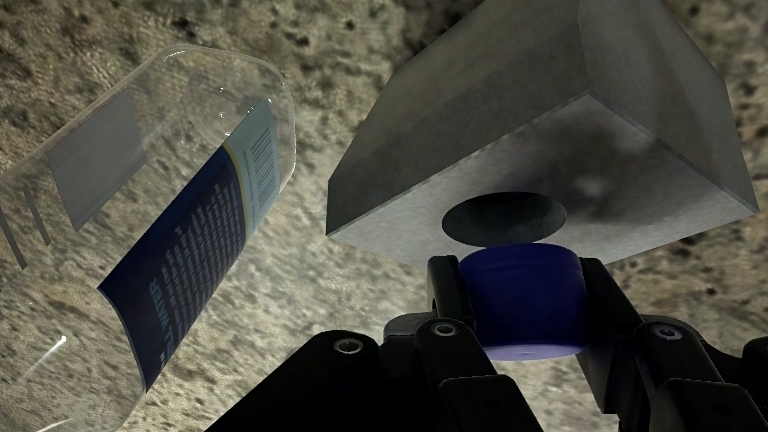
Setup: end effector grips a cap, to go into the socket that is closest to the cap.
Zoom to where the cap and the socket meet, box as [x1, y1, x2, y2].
[410, 110, 700, 400]
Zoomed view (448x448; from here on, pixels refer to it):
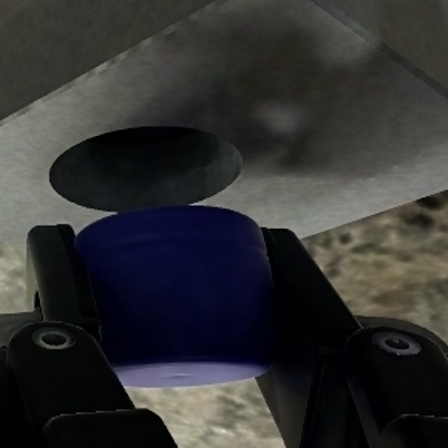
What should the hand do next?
Swing the cap's rear end 7 degrees toward the viewer, pivoting on its leading end. Move the cap 2.4 mm to the left and 0.7 mm away from the viewer. Then guide it straight in.
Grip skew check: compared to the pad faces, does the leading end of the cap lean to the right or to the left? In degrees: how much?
Left, 2 degrees
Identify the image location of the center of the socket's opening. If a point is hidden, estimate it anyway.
[144, 173]
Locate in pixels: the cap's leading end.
[164, 230]
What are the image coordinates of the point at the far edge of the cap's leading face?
[165, 254]
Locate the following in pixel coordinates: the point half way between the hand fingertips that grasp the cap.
[154, 281]
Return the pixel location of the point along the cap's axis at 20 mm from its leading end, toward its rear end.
[176, 354]
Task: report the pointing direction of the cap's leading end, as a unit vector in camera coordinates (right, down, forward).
[-0.02, -0.93, 0.35]
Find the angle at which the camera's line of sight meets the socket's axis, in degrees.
63 degrees
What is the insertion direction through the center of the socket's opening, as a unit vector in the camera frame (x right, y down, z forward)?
[0.01, -0.89, 0.46]
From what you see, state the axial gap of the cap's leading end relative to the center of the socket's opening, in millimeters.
11.1 mm
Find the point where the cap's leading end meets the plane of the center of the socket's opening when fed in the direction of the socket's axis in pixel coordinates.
[158, 170]
